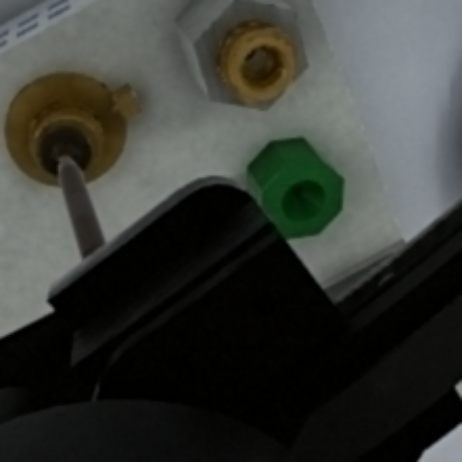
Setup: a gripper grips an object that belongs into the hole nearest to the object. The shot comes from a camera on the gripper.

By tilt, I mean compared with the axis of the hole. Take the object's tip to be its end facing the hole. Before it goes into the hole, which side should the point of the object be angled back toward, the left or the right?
It should be angled back toward the right.
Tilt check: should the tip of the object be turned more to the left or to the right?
right
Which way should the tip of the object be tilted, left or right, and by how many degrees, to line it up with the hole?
Right, 6 degrees
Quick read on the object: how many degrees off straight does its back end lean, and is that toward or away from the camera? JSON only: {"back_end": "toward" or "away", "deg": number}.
{"back_end": "away", "deg": 2}
